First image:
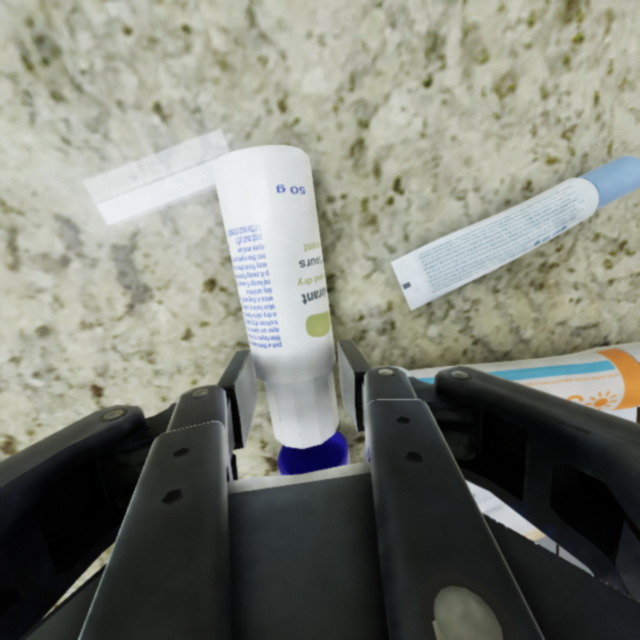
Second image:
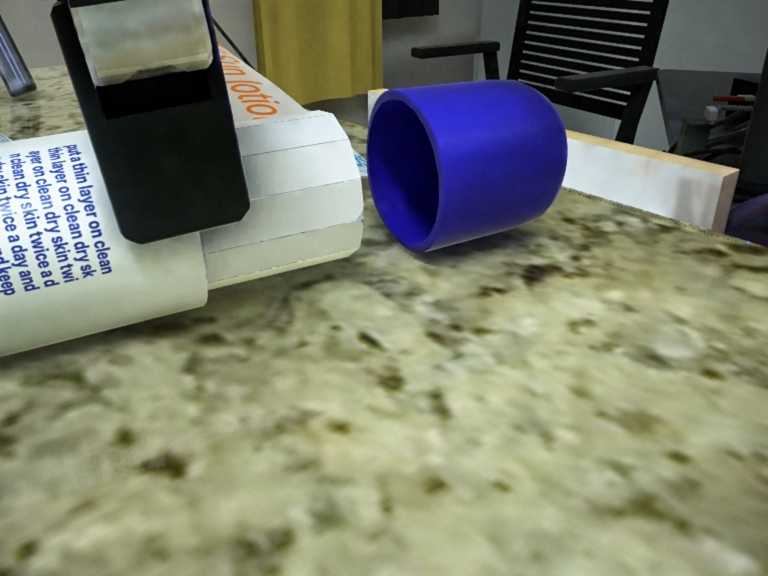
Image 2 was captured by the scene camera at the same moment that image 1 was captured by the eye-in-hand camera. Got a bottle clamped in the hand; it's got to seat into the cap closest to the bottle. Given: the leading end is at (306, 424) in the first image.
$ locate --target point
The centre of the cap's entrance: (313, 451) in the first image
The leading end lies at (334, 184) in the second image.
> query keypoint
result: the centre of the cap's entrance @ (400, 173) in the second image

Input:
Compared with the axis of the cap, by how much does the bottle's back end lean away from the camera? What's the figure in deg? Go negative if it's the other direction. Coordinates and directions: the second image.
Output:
1.5
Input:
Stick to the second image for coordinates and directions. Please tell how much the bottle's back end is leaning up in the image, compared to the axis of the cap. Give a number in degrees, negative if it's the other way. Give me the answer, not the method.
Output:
-0.9
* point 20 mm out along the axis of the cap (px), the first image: (306, 419)
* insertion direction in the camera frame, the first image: [0.14, 0.94, 0.31]
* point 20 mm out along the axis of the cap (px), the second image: (322, 187)
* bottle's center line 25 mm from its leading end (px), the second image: (223, 206)
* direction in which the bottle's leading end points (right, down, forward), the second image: [0.89, -0.24, 0.38]
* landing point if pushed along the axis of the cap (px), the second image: (402, 172)
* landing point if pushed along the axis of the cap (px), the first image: (311, 452)
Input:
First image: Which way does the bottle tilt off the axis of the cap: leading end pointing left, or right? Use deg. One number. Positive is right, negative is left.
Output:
-1.1
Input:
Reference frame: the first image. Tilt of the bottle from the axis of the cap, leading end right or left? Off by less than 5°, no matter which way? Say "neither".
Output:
neither
